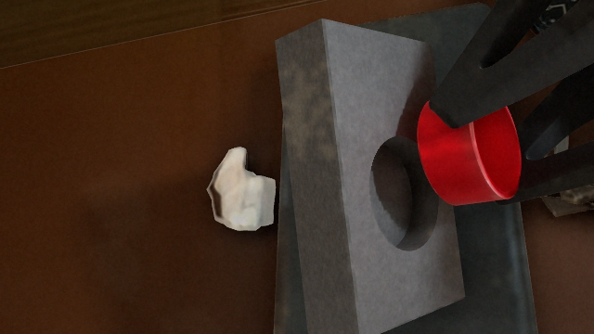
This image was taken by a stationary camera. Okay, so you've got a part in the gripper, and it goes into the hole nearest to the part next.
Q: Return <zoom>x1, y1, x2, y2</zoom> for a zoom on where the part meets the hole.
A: <zoom>300, 50, 580, 330</zoom>
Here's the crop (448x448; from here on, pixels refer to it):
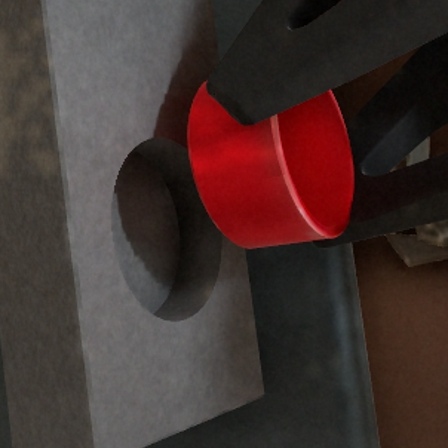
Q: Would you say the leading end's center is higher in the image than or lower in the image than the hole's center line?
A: Higher
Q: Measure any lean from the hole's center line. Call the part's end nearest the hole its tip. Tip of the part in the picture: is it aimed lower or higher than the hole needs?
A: lower
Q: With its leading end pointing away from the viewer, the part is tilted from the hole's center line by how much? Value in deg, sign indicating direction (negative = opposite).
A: -5
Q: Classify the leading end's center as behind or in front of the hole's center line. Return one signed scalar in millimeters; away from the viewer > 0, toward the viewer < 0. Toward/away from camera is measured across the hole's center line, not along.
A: +11.7
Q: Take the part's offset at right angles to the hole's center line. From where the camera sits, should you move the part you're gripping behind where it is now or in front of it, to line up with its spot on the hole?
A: In front
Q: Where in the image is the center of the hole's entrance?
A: (170, 228)
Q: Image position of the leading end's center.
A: (230, 163)
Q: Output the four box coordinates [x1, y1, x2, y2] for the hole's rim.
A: [111, 137, 221, 321]
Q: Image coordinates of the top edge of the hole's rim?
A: (157, 137)
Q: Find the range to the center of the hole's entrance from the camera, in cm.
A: 14.3 cm
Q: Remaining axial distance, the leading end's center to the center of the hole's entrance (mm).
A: 6.3 mm
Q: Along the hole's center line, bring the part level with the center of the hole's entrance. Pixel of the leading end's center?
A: (200, 168)
